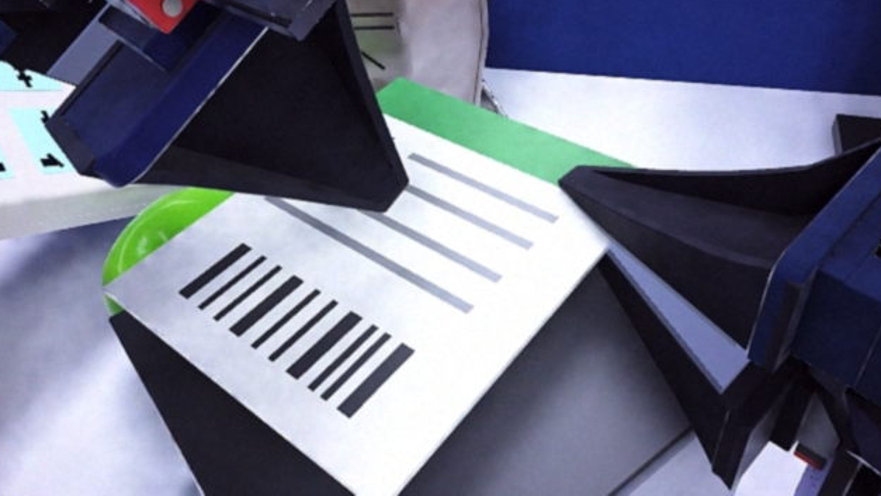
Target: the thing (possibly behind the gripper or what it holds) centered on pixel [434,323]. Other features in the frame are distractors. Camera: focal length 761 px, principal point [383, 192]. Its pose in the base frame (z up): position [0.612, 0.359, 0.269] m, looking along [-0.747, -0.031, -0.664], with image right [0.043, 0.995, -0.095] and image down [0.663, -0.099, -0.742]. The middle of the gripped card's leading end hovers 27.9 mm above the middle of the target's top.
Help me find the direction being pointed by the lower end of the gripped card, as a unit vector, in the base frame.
[0.02, 0.00, -1.00]

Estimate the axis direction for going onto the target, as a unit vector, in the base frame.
[0.00, 0.00, -1.00]

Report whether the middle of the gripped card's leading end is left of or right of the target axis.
Left

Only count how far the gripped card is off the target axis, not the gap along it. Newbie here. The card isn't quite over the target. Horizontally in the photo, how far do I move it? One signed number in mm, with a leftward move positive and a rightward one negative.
-9.0 mm

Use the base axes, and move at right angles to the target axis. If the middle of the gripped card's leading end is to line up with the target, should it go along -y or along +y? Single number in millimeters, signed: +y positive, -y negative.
+9.0

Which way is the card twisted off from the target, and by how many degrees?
Counterclockwise, 14°

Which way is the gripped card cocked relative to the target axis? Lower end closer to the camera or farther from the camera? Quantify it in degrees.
Closer, 1°

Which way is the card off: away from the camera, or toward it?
away

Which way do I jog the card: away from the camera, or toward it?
toward

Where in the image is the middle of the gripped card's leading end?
[392, 237]

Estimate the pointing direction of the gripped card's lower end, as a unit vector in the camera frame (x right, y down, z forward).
[0.09, 0.76, 0.65]

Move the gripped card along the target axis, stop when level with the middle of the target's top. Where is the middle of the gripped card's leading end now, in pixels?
[401, 304]
